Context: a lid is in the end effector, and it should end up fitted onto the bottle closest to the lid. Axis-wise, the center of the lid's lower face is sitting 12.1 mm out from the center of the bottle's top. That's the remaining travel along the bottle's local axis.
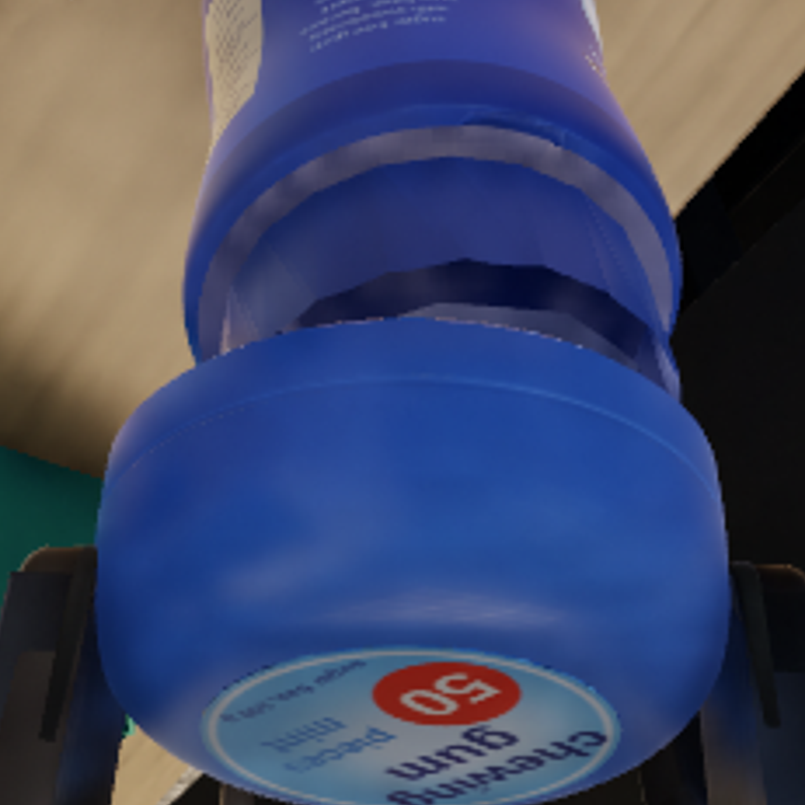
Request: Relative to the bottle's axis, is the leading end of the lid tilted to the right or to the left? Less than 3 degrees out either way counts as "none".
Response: right
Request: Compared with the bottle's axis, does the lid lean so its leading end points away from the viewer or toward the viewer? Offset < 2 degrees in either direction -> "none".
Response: toward
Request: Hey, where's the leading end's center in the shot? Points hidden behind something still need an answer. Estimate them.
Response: [414, 487]
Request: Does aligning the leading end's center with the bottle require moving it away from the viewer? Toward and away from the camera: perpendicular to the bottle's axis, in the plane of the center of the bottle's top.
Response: yes
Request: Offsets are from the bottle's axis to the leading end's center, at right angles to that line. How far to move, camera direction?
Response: 11.3 mm away from the camera.
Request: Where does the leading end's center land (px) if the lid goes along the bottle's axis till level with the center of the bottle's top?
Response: [404, 387]
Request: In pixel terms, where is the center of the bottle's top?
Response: [457, 460]
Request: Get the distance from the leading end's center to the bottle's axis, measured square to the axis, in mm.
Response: 12.1 mm
